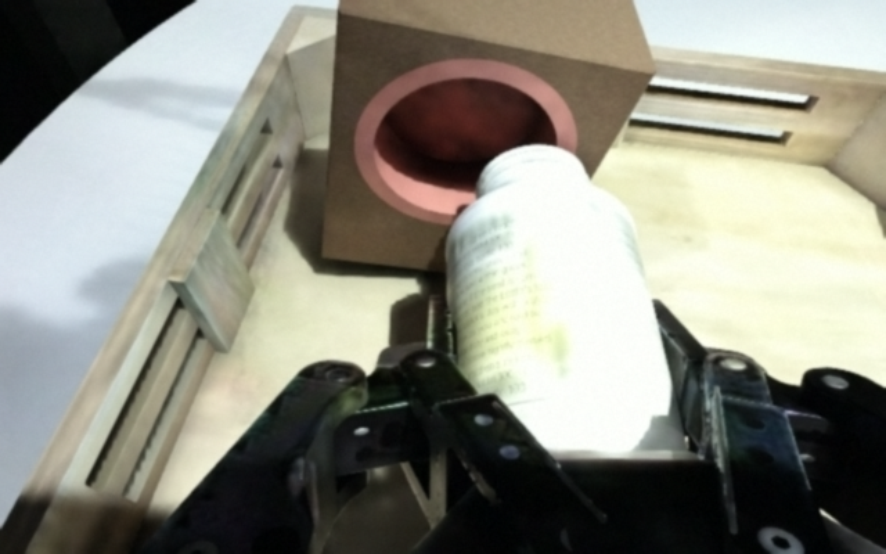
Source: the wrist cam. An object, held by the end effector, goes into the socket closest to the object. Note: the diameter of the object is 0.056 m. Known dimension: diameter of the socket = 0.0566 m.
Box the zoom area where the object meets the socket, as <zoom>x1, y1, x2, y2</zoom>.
<zoom>200, 0, 740, 540</zoom>
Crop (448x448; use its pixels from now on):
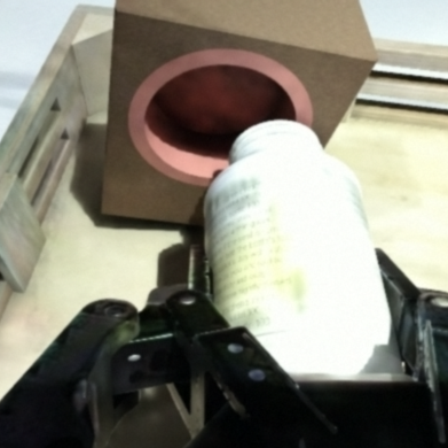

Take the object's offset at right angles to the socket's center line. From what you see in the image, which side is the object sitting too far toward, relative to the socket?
The right

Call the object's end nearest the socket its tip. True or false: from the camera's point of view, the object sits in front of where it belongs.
False

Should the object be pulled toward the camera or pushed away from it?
pulled
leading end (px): (274, 152)
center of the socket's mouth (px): (219, 128)
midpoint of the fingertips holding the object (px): (281, 268)
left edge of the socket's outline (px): (146, 136)
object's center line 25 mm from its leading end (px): (280, 203)
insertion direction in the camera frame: [0.00, -0.83, 0.56]
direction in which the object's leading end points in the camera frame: [0.00, -0.83, 0.56]
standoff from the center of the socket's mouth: 1.5 mm
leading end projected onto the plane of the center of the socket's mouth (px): (274, 149)
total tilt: 0 degrees
